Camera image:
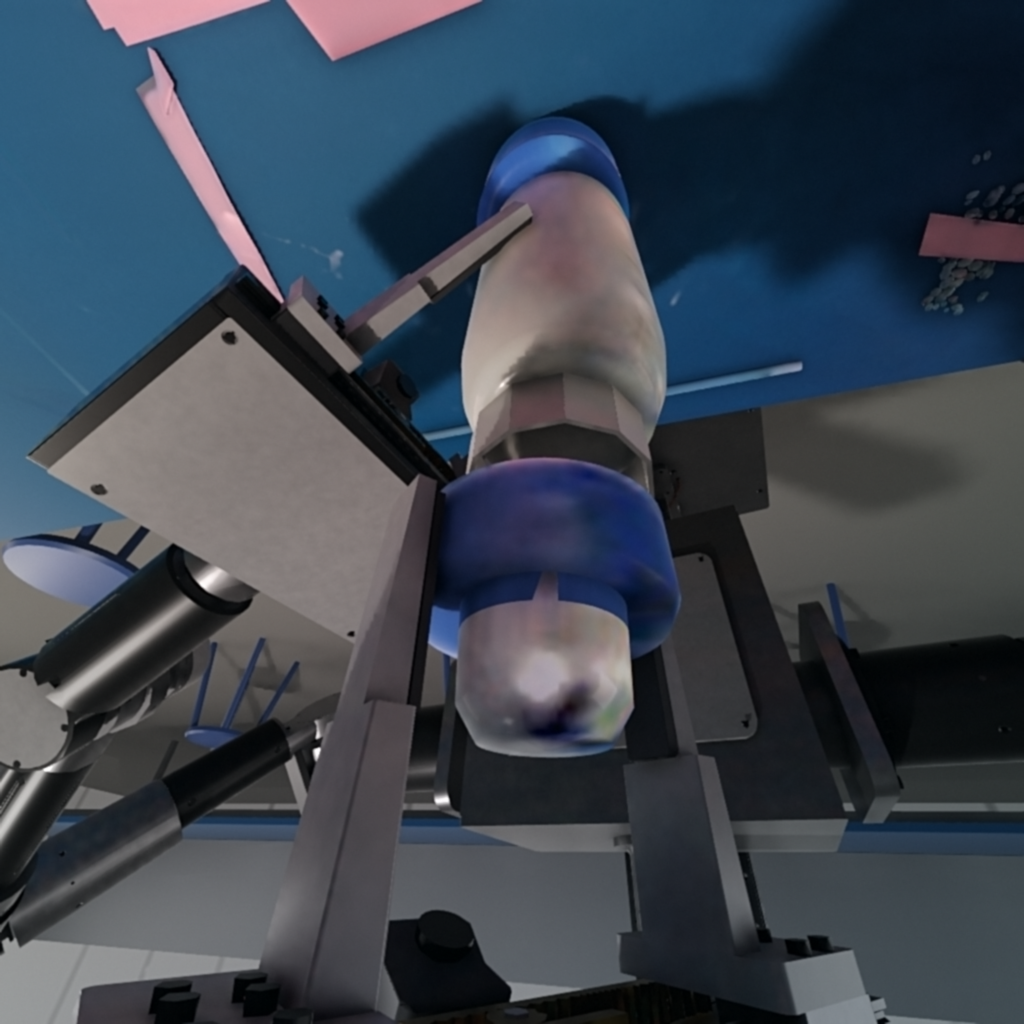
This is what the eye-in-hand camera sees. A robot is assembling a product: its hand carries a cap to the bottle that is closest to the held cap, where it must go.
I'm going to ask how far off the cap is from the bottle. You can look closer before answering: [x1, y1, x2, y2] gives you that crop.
[240, 290, 790, 840]
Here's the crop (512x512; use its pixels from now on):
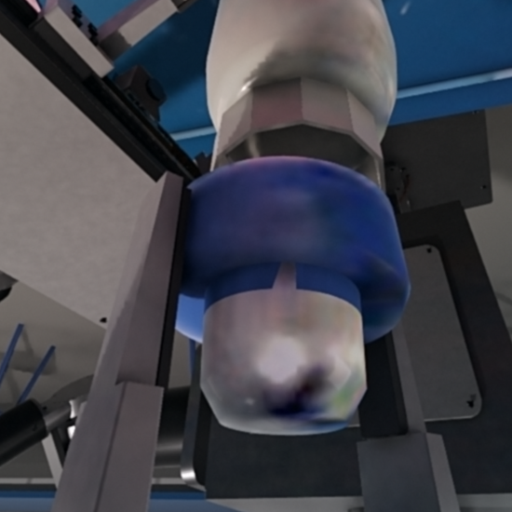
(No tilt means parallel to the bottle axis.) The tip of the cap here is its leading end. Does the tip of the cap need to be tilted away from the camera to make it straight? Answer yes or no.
yes
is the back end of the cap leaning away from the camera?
yes
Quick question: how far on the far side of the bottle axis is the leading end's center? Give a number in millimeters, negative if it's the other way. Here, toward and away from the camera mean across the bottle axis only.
-3.2
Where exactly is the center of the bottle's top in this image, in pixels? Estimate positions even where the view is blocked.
(296, 190)
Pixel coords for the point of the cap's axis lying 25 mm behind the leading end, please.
(281, 318)
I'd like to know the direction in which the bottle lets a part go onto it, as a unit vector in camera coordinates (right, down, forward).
[0.04, -0.75, 0.66]
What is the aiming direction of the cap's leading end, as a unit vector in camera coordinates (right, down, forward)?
[0.03, -0.80, 0.60]
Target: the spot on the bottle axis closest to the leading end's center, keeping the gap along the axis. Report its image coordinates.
(297, 238)
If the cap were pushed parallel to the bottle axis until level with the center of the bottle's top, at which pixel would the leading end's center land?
(280, 183)
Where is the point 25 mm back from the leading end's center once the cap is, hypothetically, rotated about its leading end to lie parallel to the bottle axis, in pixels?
(280, 315)
